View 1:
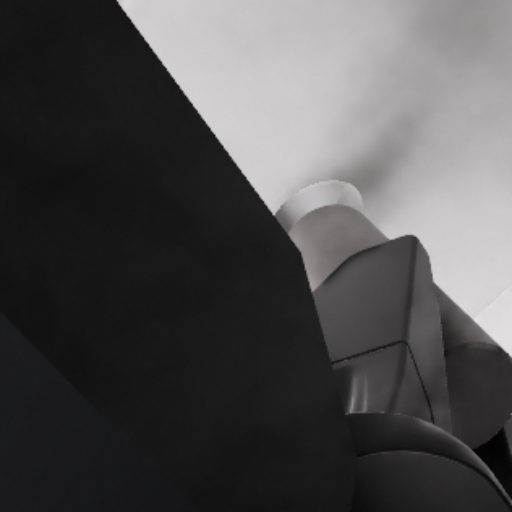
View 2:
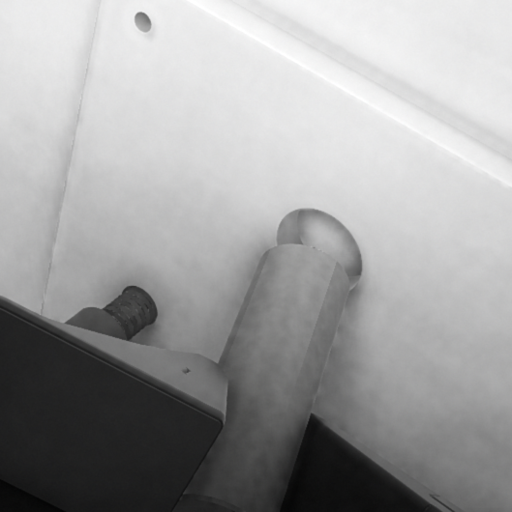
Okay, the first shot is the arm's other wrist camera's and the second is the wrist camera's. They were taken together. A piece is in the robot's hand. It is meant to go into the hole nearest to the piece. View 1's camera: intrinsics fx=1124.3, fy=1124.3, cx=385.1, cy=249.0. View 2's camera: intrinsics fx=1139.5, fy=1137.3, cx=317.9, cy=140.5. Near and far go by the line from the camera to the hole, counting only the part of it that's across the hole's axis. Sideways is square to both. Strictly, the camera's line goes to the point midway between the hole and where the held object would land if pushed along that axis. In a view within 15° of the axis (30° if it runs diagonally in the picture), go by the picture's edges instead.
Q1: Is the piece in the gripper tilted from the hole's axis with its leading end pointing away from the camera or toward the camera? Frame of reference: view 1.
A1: Away

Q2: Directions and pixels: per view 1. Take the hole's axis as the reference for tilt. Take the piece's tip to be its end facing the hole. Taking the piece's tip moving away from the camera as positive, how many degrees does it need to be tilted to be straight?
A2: -20°

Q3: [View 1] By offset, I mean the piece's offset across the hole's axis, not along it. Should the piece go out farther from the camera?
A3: Yes

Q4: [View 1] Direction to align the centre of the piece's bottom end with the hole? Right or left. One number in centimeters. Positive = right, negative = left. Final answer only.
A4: 0.1
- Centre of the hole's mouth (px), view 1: (316, 222)
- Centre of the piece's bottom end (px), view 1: (328, 250)
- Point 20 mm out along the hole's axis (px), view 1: (372, 303)
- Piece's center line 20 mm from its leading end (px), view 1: (375, 302)
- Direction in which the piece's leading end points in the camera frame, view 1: [-0.39, -0.38, 0.84]
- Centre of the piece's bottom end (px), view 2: (304, 275)
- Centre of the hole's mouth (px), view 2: (317, 253)
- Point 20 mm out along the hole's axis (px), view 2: (256, 310)
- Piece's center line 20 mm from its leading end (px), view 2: (271, 367)
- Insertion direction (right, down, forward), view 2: [0.50, -0.39, 0.77]
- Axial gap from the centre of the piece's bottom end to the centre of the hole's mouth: 0.7 cm
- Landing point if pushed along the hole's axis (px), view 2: (326, 255)
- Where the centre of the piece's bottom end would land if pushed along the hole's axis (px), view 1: (308, 221)

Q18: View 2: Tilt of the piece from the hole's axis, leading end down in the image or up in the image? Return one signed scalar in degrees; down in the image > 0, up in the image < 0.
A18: -20

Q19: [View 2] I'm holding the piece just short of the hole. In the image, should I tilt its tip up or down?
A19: Down
